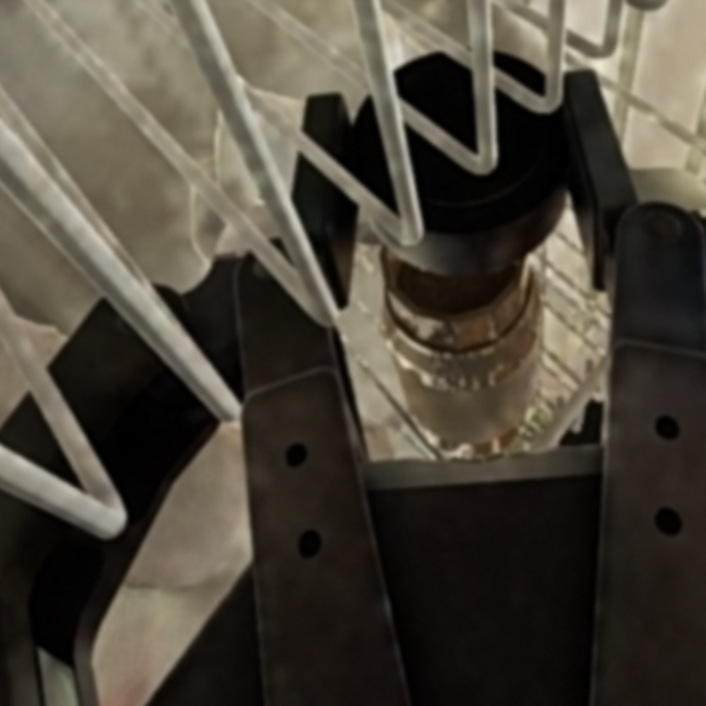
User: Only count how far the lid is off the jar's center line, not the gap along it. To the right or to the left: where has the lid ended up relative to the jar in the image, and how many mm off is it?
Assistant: To the right, 5.3 mm
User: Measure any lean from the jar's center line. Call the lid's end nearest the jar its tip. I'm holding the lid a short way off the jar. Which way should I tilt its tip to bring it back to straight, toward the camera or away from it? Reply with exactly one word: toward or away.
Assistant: toward
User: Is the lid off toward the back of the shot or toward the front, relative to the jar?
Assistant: Toward the front
